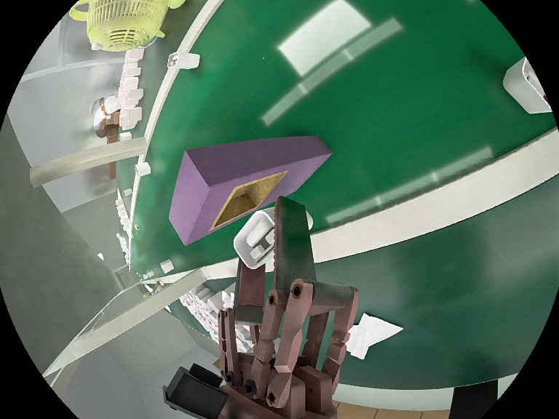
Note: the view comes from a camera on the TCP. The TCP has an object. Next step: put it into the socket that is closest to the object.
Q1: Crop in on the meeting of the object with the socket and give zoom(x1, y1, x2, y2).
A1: zoom(180, 140, 300, 260)
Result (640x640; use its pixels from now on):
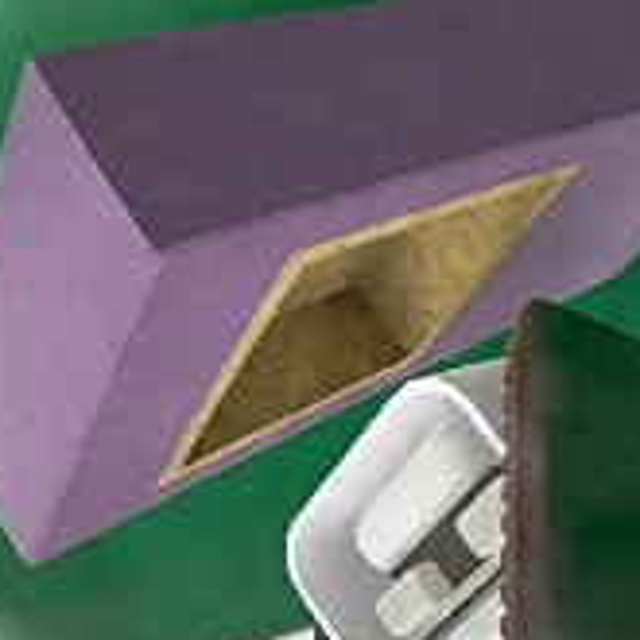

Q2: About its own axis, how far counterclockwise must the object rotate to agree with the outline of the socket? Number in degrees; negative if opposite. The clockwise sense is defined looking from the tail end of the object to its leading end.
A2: 9

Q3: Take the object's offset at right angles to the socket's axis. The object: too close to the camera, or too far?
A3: Too far

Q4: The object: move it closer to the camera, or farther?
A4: Closer

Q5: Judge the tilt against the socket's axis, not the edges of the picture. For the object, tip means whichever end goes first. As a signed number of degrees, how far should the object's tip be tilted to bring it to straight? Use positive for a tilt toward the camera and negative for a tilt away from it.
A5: +7°

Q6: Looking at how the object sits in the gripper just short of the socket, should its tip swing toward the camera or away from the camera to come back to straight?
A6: Its tip should swing 7° toward the camera.
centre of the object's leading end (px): (450, 424)
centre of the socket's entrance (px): (368, 321)
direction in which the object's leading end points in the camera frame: [-0.60, -0.75, 0.26]
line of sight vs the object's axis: 75°
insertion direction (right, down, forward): [-0.61, -0.78, 0.14]
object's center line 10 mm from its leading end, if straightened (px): (492, 479)
